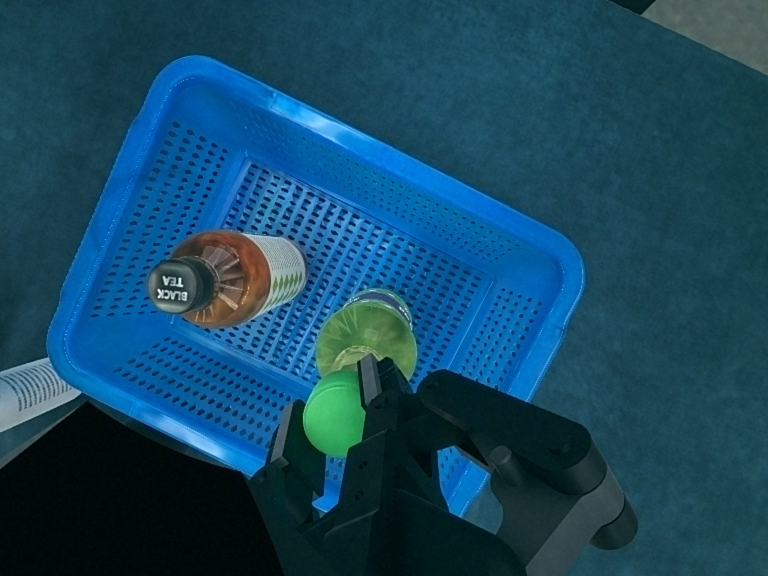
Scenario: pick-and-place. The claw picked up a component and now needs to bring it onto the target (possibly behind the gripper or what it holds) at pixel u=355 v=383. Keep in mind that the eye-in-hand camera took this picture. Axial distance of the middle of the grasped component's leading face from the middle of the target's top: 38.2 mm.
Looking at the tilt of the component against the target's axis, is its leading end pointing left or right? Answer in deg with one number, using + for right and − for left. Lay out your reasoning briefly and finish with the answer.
Leading end at (346, 405)
10 mm back along its center line: (343, 413)
If it were straight, that would be at (343, 414)
The difference has a component of 0.2 px left
At about 2.52 px/mm, that's 0.2 / 2.52 = 0.1 mm
Its rear end leans asin(0.1 / 10) = 1° that way, so its leading end points right
Final answer: 1
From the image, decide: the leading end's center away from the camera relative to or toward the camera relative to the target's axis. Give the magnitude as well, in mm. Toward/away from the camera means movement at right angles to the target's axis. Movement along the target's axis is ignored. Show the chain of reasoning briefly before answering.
Leading end at (346, 405), target at (355, 383)
Gap along the axis ≈ 38.2 mm
Pushed straight on, it lands at (356, 377)
Its miss has a component of 5.2 px toward the camera
Scale that way ≈ 1.91 px/mm
Offset = 5.2 / 1.91 = 2.7 mm
Final answer: Toward, 2.7 mm
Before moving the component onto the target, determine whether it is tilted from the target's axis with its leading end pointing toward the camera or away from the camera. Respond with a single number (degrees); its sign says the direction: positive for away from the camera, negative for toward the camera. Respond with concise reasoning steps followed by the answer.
Leading end at (346, 405)
10 mm back along its center line: (343, 413)
If it were straight, that would be at (343, 414)
The difference has a component of 0.4 px toward the camera
At about 2.43 px/mm, that's 0.4 / 2.43 = 0.2 mm
Its rear end leans asin(0.2 / 10) = 1° that way, so its leading end points away from the camera
Final answer: 1
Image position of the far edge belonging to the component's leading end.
(335, 438)
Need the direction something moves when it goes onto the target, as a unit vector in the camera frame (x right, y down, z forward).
[0.04, -0.09, 1.00]
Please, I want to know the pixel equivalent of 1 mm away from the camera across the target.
1.9
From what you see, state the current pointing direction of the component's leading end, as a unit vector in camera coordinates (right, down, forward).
[0.04, -0.07, 1.00]
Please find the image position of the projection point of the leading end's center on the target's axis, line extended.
(346, 411)
